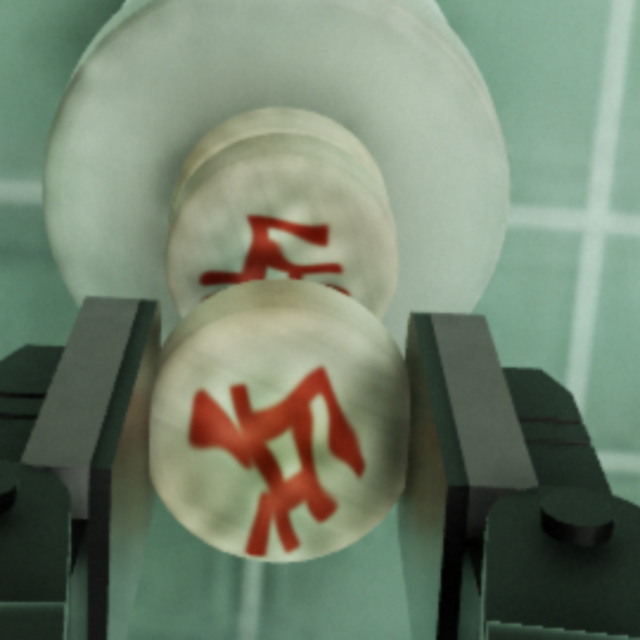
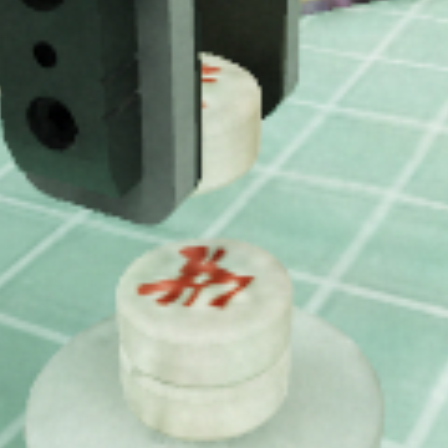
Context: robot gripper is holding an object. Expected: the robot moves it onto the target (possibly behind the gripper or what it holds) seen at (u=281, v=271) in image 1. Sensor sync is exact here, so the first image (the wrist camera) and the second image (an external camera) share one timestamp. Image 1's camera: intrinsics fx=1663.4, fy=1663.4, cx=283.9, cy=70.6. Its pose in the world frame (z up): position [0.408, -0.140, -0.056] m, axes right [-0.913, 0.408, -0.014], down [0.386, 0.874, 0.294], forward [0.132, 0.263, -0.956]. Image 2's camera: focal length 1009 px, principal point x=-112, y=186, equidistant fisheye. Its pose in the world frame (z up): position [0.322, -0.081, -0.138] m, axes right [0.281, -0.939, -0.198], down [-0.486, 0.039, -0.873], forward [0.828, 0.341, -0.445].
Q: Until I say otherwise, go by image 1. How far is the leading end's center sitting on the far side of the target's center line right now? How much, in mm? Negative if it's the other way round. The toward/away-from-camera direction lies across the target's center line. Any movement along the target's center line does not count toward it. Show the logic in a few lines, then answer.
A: Image 1: leading end at x=280, y=396, target at x=281, y=271
Image 2: leading end at x=166, y=154, target at x=204, y=280
Let g be the gap along the axis, d the offset away from image 1's camera, and s the offset to the right in image 1
s ≈ 0.4 mm
In image 1 it looks 11.9 mm out along the axis: 0.41 g + 0.91 d = 11.9
In image 2 it looks 16.8 mm out along the axis: 0.83 g + 0.27 d - 0.49 s = 16.8
Solving: g = 19.0 mm, d = 4.5 mm
Answer: 4.5

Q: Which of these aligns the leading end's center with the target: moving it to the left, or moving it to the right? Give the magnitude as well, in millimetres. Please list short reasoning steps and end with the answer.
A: Leading end at x=280, y=396, target at x=281, y=271
Gap along the axis ≈ 19.1 mm
Pushed straight on, it lands at x=283, y=309
Its miss has a component of 3.6 px to the right
Scale that way ≈ 9.42 px/mm
Offset = 3.6 / 9.42 = 0.4 mm
Answer: left, 0.4 mm
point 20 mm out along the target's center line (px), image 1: x=277, y=357
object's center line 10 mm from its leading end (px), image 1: x=278, y=444
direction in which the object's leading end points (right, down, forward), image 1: [0.01, -0.24, 0.97]
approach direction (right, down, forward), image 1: [0.01, -0.29, 0.96]
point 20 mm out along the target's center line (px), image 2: x=197, y=152
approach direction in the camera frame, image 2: [0.20, 0.87, 0.45]
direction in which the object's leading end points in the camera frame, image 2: [0.16, 0.86, 0.48]
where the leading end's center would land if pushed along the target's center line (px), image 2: x=174, y=275

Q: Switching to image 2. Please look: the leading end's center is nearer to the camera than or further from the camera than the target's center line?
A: further

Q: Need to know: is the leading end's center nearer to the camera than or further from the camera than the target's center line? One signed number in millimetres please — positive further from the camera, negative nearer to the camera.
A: 1.9
